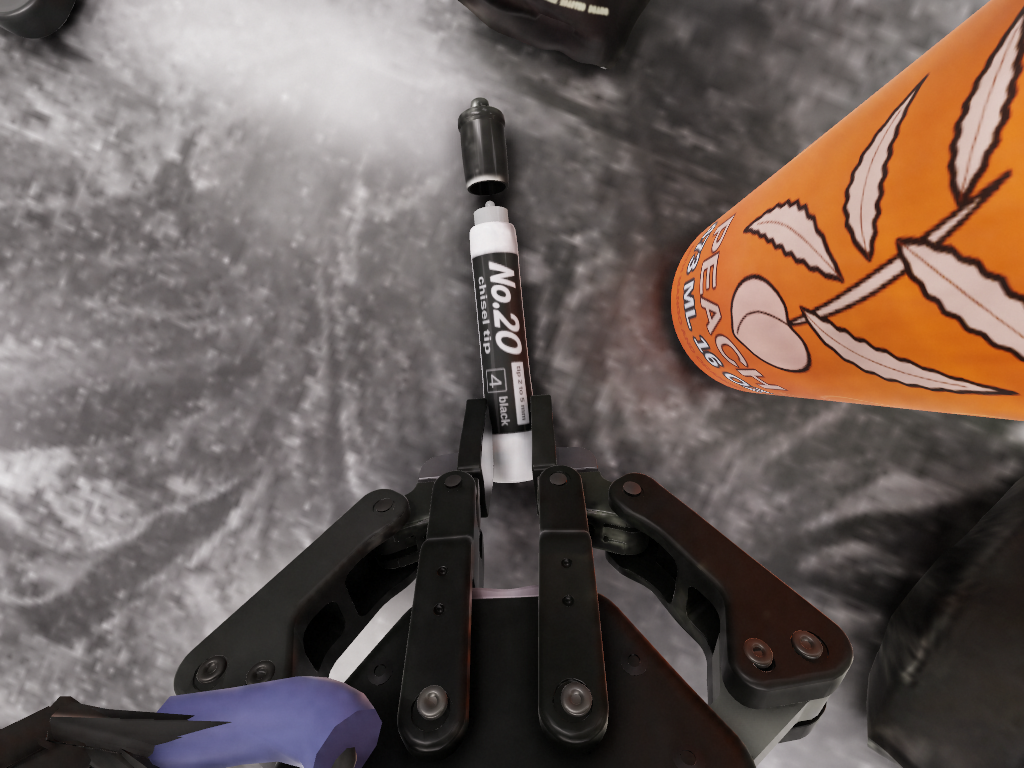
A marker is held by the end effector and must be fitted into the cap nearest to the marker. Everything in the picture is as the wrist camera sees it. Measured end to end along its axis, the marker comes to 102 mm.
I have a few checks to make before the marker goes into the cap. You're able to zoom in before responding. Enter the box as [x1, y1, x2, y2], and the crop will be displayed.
[400, 170, 560, 330]
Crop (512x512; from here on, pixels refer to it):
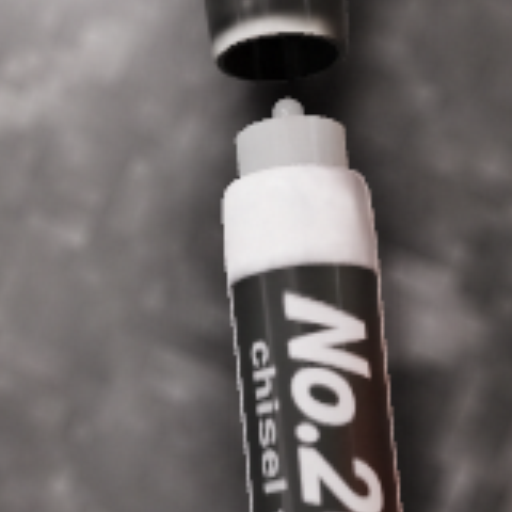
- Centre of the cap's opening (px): (280, 58)
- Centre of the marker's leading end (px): (286, 99)
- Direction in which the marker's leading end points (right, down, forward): [-0.10, -1.00, 0.00]
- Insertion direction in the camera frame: [-0.10, -1.00, -0.02]

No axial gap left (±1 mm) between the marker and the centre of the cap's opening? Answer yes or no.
No
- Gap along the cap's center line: 0.40 cm
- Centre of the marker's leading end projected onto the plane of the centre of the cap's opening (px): (283, 64)

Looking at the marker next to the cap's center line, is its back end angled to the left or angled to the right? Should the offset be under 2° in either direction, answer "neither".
neither

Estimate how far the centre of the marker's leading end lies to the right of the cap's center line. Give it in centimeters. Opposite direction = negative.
0.02
